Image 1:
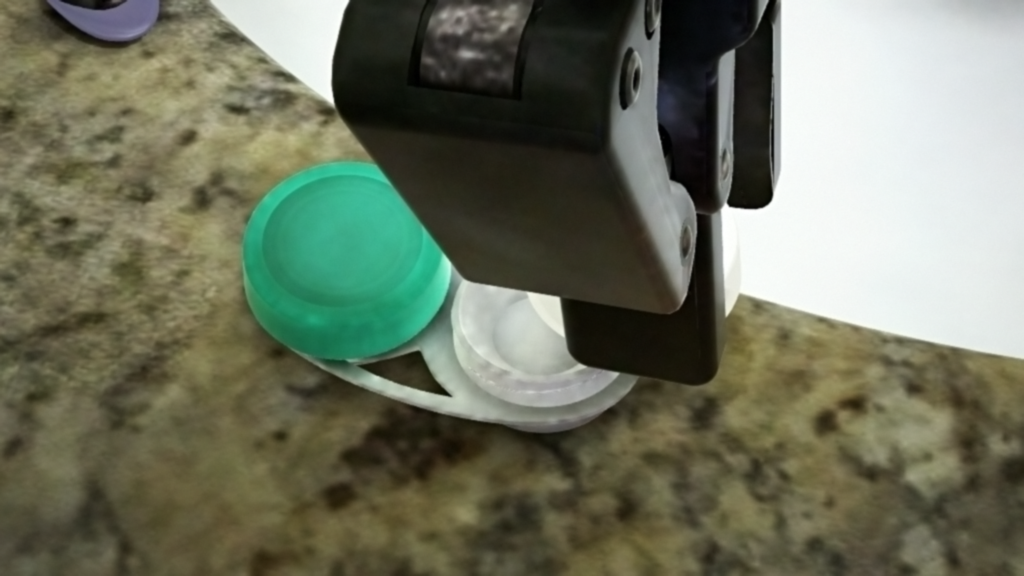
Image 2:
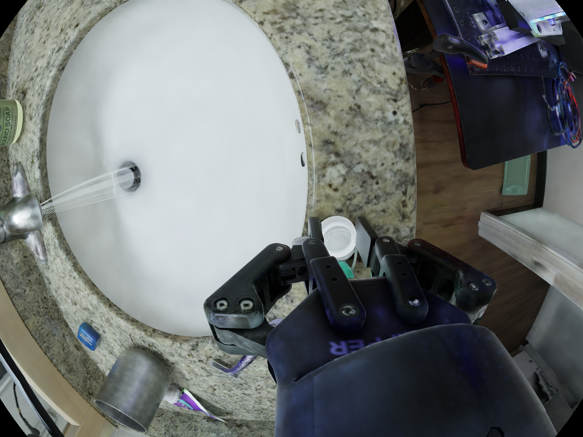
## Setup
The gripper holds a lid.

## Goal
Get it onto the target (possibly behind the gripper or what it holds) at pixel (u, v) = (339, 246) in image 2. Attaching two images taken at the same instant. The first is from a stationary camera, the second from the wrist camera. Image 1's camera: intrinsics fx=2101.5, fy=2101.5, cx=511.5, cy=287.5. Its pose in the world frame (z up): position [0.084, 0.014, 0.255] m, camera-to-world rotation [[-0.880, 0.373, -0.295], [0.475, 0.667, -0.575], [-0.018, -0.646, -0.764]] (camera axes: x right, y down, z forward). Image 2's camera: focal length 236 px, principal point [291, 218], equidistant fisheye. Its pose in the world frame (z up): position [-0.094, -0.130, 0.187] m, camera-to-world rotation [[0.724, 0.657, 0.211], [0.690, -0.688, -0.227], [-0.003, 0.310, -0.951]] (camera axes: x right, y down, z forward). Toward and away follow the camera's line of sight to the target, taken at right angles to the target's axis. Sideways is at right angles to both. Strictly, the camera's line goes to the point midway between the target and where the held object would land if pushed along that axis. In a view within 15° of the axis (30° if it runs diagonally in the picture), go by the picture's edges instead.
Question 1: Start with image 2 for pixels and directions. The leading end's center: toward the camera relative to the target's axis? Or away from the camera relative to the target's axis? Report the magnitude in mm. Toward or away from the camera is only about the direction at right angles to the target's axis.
13.2 mm toward
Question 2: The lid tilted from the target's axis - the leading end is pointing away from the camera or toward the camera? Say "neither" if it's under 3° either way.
neither
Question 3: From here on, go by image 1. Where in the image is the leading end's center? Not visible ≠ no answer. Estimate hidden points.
[632, 272]
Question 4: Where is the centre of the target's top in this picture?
[542, 309]
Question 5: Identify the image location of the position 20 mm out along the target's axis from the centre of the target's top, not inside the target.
[542, 219]
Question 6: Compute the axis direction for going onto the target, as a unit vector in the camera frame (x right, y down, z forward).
[0.02, 0.65, 0.76]
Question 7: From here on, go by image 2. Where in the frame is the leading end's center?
[335, 235]
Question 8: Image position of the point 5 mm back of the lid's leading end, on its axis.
[336, 238]
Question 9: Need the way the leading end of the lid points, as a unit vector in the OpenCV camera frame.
[0.00, -0.32, 0.95]
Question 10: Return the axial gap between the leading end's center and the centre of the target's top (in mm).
6.5
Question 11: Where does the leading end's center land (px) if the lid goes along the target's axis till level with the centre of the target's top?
[334, 232]
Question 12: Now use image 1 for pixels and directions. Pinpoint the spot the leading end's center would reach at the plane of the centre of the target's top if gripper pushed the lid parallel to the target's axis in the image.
[631, 301]
